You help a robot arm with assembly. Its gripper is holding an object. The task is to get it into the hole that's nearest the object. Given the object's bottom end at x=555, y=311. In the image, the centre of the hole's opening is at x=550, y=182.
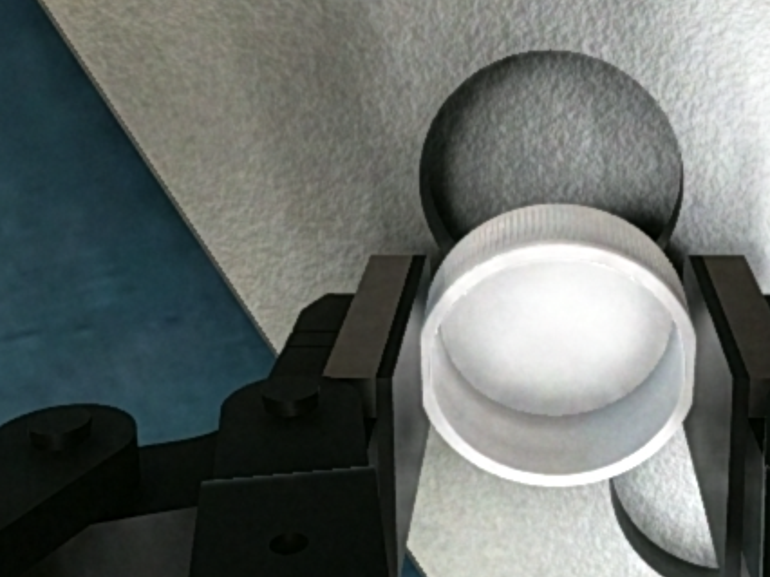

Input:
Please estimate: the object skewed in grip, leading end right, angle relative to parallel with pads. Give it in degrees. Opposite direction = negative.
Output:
-0.1
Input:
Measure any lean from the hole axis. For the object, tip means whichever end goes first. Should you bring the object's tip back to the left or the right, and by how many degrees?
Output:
The right, 5.7°
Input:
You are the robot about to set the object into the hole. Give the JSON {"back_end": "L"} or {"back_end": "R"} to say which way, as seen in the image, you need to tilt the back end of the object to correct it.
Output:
{"back_end": "L"}
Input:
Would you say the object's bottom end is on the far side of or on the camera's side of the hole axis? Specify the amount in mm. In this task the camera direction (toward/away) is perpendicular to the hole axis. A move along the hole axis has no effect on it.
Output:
far side, 14.8 mm
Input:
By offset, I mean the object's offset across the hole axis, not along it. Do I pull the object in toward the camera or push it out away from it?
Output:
Pull it in toward the camera, 14.8 mm.
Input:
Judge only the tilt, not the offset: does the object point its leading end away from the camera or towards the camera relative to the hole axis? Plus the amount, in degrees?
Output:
towards, 11.6°
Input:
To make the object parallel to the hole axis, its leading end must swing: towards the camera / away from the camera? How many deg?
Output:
away, 11.6°
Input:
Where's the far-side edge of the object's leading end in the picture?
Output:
x=533, y=414
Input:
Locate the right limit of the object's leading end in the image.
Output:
x=678, y=328
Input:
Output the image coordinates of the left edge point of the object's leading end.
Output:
x=431, y=294
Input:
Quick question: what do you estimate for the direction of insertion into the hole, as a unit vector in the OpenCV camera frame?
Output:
[0.06, -0.18, 0.98]
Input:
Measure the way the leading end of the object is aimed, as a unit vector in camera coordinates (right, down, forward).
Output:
[0.00, -0.39, 0.92]
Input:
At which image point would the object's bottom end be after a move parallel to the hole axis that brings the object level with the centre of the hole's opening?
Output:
x=557, y=299
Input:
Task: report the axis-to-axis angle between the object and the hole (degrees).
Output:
12.9°
